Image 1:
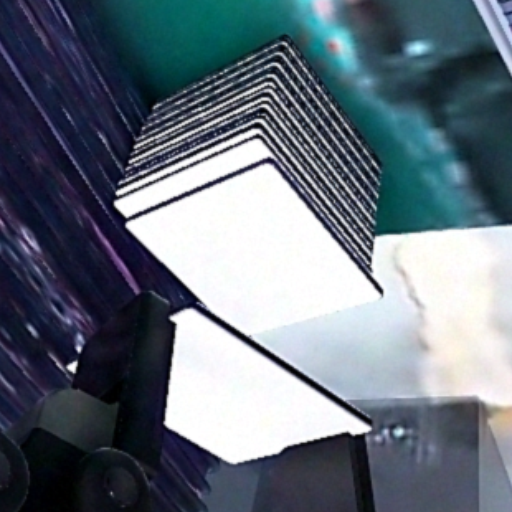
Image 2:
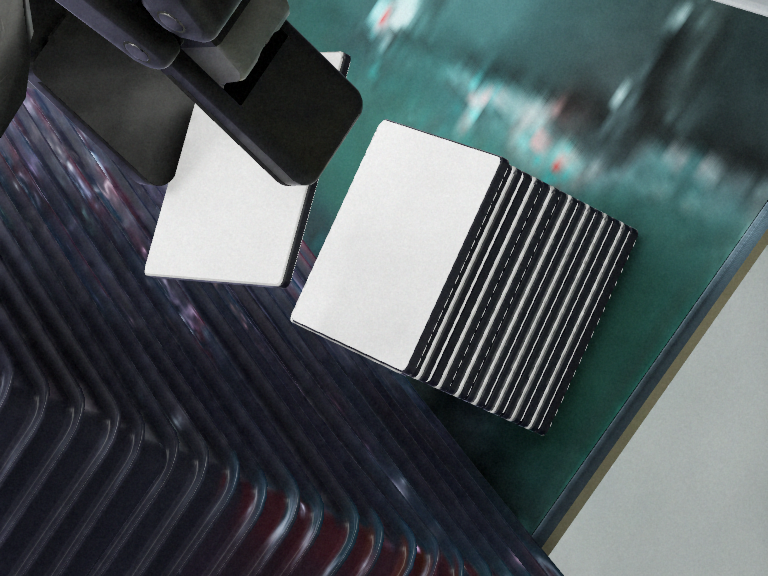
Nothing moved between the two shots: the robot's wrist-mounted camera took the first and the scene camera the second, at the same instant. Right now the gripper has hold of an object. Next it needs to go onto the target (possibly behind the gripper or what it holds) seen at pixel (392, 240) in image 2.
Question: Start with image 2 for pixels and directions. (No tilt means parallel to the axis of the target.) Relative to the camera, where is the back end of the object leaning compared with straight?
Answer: Toward the camera

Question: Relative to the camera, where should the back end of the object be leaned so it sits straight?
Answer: Away from the camera

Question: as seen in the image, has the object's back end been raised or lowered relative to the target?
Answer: it's been lowered.

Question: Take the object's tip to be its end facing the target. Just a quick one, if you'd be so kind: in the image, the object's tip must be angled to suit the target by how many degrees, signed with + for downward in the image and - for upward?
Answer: +4°

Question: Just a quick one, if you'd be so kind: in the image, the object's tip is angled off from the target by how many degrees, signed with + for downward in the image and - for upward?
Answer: -4°

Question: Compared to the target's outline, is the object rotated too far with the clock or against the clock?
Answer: against
